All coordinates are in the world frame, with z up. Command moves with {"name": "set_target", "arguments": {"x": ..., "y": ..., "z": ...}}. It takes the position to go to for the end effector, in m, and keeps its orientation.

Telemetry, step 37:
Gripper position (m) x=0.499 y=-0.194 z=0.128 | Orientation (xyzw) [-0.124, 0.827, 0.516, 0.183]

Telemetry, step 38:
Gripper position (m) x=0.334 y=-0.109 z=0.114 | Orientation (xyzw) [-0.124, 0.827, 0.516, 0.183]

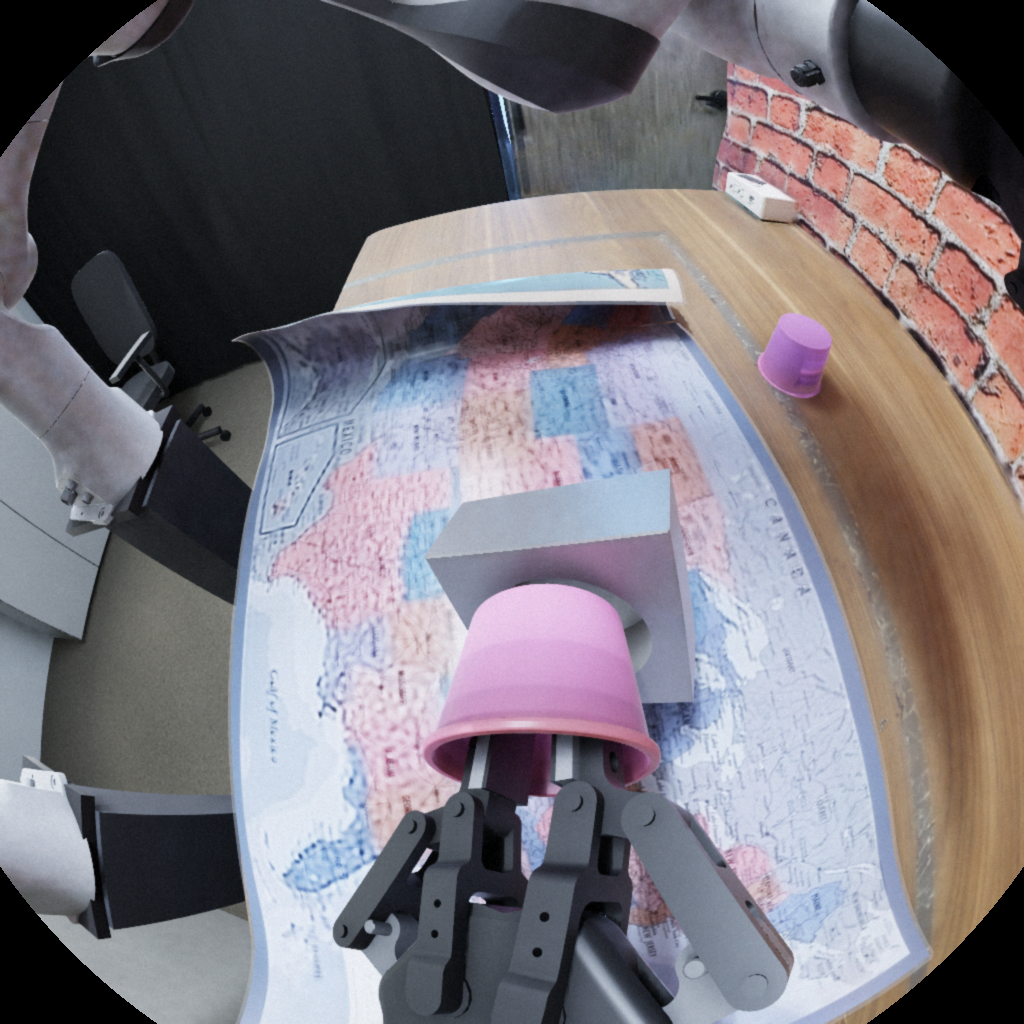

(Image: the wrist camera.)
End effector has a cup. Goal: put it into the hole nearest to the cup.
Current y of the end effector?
-0.109 m
